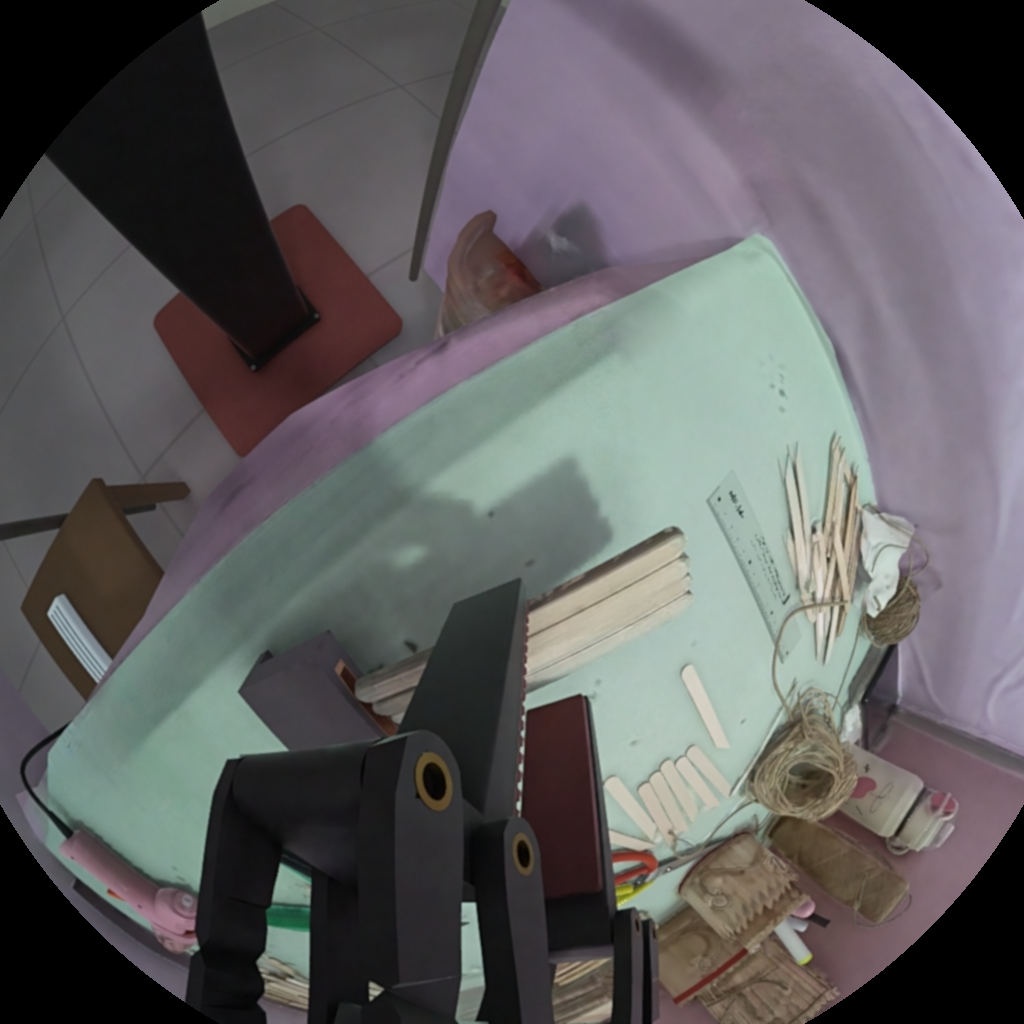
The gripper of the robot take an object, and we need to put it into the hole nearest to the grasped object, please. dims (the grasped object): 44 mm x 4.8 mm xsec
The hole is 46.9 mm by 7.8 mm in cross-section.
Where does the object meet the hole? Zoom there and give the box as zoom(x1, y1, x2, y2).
zoom(300, 330, 890, 920)
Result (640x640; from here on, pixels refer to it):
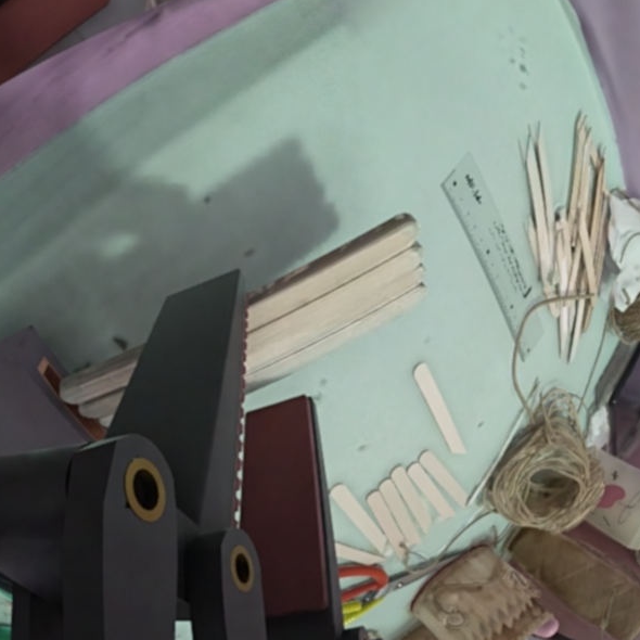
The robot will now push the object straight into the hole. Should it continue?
No. Twist the object 24° clockwise, as seen from its rear end. Then slide it straight in.
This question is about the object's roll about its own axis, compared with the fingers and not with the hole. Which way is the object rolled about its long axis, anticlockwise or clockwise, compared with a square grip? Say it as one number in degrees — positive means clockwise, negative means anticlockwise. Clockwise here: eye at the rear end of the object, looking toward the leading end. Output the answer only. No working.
-20
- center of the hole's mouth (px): (88, 422)
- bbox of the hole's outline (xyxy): [43, 365, 129, 466]
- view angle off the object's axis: 60°
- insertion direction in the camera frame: [-0.88, 0.47, 0.02]
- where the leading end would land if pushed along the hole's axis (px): (88, 420)
